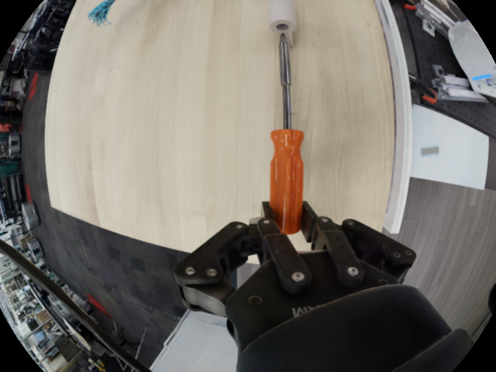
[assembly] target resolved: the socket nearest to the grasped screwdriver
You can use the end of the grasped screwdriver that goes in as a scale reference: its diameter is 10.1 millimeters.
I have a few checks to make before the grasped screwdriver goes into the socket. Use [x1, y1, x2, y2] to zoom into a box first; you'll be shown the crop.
[230, 0, 330, 100]
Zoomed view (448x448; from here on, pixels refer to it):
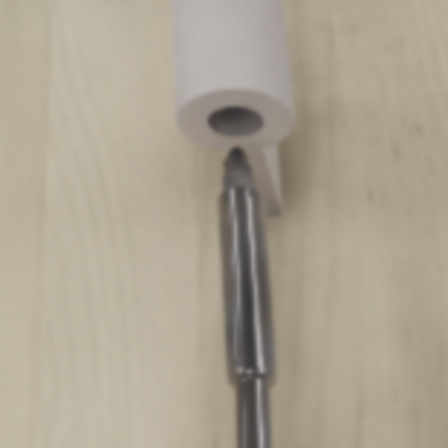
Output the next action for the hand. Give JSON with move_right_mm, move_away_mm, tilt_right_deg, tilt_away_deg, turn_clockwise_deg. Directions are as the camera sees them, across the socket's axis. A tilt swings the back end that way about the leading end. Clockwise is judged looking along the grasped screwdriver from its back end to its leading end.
{"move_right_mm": 0.2, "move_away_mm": -2.0, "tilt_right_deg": -1, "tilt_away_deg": 5, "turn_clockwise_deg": 0}
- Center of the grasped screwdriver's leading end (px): [236, 149]
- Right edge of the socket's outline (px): [263, 122]
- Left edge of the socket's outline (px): [207, 122]
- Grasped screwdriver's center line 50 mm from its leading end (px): [249, 333]
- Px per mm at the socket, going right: 4.5
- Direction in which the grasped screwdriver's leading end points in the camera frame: [0.01, -0.99, -0.11]
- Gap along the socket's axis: 7 mm
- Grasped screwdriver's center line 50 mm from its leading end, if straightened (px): [244, 341]
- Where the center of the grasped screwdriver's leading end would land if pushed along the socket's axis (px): [234, 126]
